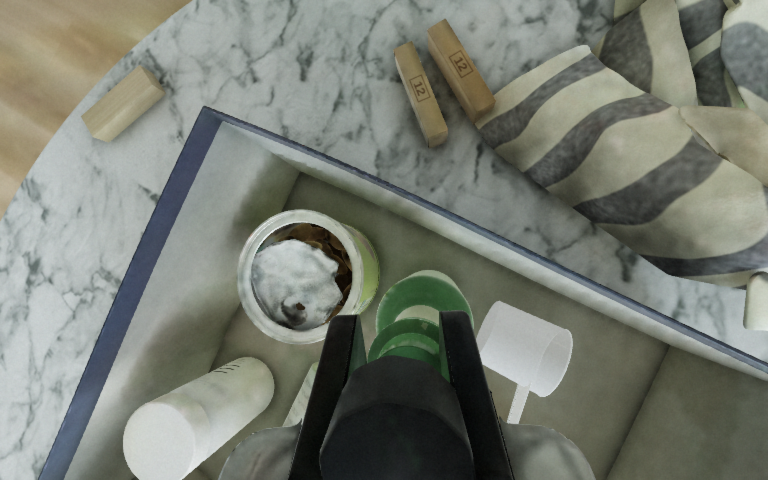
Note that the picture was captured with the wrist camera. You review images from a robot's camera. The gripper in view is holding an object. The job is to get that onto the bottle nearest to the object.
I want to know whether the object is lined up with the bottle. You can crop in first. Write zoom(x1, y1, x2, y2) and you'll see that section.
zoom(260, 190, 550, 480)
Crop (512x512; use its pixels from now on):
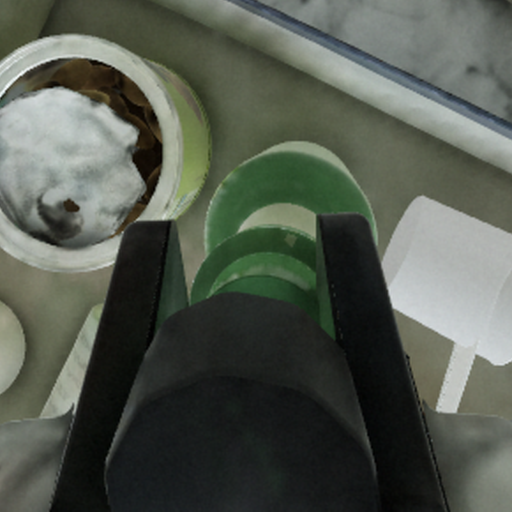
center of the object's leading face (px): (245, 392)
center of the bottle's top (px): (262, 347)
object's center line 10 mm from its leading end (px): (240, 463)
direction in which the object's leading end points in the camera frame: [0.08, -0.11, 0.99]
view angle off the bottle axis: 20.8°
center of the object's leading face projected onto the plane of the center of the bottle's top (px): (264, 323)
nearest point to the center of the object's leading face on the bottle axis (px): (243, 425)
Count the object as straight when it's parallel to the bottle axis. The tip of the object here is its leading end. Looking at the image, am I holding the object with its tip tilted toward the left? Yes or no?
Yes
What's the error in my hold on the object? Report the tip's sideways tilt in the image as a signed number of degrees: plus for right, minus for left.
-7.0°
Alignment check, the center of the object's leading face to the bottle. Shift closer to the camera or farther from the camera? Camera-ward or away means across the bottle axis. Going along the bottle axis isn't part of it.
farther
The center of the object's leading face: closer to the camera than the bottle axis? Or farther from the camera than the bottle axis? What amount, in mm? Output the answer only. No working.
closer, 3.3 mm
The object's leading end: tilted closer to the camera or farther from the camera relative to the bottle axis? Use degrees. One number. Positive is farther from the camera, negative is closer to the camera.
-8.5
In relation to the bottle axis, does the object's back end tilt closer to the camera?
no
